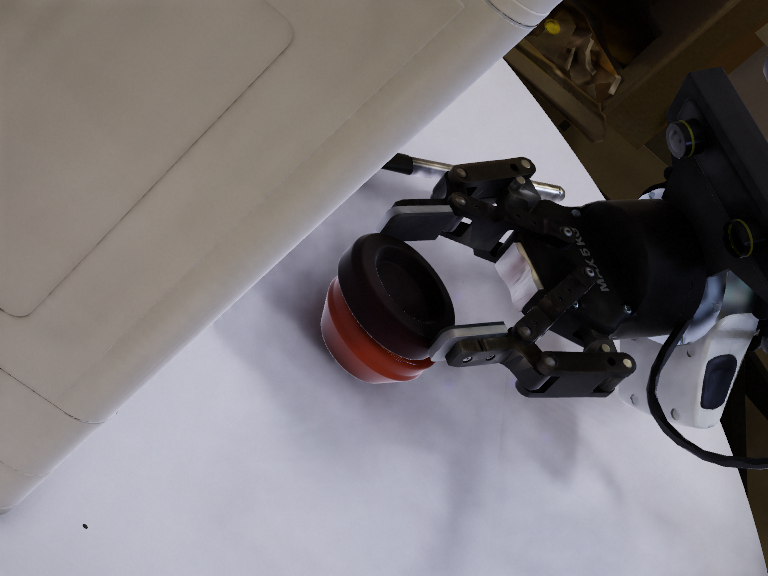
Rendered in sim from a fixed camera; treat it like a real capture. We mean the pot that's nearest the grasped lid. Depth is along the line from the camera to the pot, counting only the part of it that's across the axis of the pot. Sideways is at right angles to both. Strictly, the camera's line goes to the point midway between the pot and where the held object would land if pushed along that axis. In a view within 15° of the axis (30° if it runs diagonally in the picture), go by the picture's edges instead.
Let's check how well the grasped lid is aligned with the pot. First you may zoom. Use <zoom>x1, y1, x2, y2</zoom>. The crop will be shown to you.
<zoom>270, 200, 510, 440</zoom>
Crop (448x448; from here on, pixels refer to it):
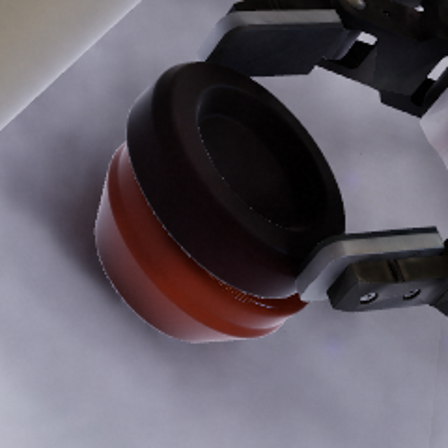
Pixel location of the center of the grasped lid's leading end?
(218, 194)
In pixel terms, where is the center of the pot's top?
(232, 208)
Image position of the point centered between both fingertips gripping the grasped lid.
(238, 160)
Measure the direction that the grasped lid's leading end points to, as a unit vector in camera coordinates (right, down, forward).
[-0.67, 0.55, 0.50]
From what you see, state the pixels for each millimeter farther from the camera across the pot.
1.9
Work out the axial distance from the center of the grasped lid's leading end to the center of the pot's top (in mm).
5.9 mm
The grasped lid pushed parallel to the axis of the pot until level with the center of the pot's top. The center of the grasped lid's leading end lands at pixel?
(203, 206)
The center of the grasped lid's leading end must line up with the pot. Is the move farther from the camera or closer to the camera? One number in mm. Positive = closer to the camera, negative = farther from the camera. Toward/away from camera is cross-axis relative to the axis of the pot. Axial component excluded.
-10.6
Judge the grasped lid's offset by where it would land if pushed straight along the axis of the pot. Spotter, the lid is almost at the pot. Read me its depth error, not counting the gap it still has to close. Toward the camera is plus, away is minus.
+10.6 mm
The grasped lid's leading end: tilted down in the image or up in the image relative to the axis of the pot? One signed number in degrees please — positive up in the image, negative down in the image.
1
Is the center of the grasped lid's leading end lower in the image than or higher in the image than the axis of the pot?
higher
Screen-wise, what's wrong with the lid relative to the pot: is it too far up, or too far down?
It's too far up on the screen.
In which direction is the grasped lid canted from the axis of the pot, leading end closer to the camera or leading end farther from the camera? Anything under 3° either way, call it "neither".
neither
